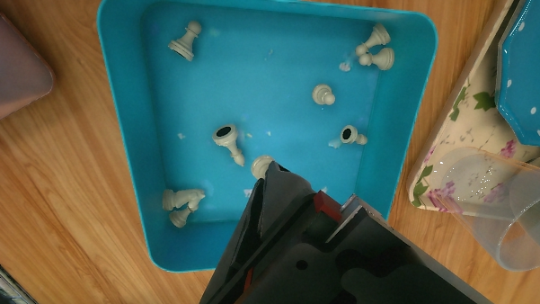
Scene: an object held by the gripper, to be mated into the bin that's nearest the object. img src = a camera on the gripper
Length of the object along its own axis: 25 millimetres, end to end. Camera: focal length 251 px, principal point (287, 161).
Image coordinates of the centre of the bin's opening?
(280, 163)
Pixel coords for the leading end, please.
(263, 166)
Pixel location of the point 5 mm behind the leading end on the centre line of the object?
(266, 170)
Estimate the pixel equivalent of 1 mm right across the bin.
1.5
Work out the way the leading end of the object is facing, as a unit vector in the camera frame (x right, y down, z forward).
[-0.46, -0.46, 0.76]
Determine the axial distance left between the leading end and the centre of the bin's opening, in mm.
4.0 mm
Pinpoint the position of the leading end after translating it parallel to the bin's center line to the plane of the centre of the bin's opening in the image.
(262, 163)
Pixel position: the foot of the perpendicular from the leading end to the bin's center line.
(281, 165)
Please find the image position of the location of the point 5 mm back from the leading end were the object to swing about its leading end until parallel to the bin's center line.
(263, 170)
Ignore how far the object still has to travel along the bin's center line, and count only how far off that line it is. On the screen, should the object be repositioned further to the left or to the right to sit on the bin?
It should be repositioned further to the right.
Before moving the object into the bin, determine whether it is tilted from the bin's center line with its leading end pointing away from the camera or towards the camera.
towards
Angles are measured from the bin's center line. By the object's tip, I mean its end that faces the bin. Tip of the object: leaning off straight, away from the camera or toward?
Toward
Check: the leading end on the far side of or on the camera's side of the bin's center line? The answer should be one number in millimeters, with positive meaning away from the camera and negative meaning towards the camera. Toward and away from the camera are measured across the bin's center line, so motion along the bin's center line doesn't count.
-3.1
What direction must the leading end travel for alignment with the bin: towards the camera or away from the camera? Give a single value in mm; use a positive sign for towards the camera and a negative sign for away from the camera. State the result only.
-3.1
